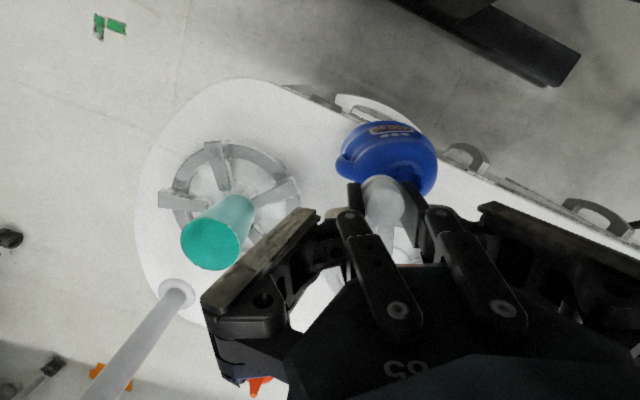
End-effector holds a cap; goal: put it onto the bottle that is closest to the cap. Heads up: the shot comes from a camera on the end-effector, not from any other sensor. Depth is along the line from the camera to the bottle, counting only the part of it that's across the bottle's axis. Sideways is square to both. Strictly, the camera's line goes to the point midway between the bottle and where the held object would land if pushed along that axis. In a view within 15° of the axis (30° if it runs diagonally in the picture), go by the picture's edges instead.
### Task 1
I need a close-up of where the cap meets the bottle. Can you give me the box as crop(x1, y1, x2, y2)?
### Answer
crop(310, 110, 460, 260)
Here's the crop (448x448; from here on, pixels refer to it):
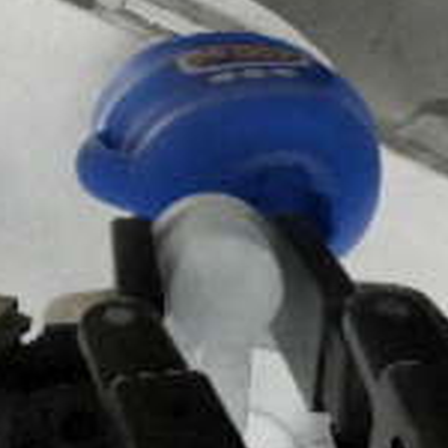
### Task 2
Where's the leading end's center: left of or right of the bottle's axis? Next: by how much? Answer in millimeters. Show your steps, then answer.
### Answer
Leading end at (207,256), bottle at (291,222)
Gap along the axis ≈ 9.0 mm
Pushed straight on, it lands at (201,240)
Its miss has a component of 87.9 px left
Scale that way ≈ 5.12 px/mm
Offset = 87.9 / 5.12 = 17.2 mm
Answer: Left, 17.2 mm
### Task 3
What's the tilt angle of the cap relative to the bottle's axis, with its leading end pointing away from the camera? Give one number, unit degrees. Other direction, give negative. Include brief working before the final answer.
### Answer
If it were straight, the cap would be seen about 22° from end-on
It's seen about 16° from end-on
Its back end leans 22 - 16 = 6° toward the camera, so its leading end points away from the camera
Answer: 6
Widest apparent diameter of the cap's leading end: 132 px
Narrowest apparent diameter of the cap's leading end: 124 px
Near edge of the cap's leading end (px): (176,201)
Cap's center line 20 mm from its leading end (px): (222,285)
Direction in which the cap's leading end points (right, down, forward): [0.06, -0.26, 0.96]
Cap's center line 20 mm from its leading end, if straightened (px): (223,296)
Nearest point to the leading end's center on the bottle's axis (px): (302,236)
